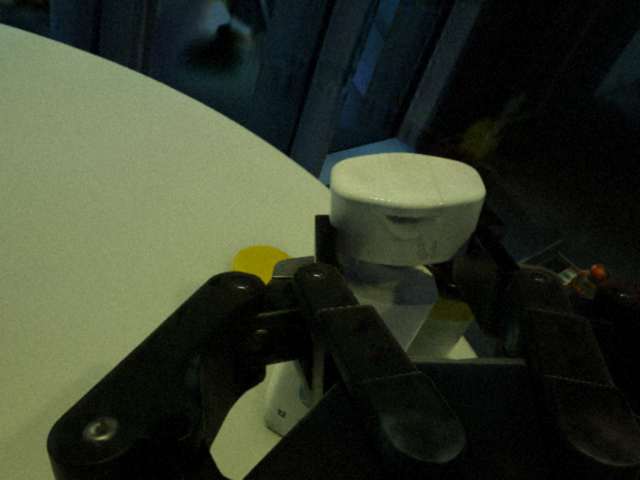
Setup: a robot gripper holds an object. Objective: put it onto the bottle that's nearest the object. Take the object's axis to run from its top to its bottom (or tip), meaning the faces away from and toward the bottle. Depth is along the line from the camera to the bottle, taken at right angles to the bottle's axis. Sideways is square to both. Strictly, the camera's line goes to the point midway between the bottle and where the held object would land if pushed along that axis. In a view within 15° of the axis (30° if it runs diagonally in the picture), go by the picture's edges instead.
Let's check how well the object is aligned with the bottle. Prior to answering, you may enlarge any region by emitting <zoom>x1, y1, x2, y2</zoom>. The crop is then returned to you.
<zoom>300, 130, 520, 350</zoom>
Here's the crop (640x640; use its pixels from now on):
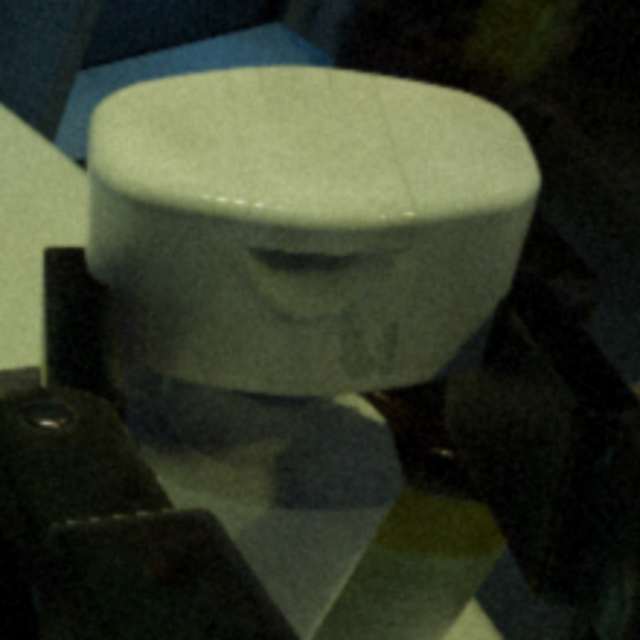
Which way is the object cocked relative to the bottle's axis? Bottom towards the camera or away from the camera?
away
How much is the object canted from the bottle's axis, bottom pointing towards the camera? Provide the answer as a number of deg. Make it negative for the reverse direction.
-7
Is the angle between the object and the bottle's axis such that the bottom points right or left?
right
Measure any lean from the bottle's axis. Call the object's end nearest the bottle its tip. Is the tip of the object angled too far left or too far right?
Too far right
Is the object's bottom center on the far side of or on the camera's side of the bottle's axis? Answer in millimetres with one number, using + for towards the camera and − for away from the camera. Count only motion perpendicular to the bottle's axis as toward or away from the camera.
+3.1
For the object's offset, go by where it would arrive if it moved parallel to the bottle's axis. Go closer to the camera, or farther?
Farther.
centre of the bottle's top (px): (258, 352)
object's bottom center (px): (285, 308)
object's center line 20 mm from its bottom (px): (308, 160)
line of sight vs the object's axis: 52°
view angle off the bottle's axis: 56°
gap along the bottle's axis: 9.3 mm
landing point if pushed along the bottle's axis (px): (256, 368)
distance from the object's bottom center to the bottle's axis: 3.2 mm
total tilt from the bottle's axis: 15°
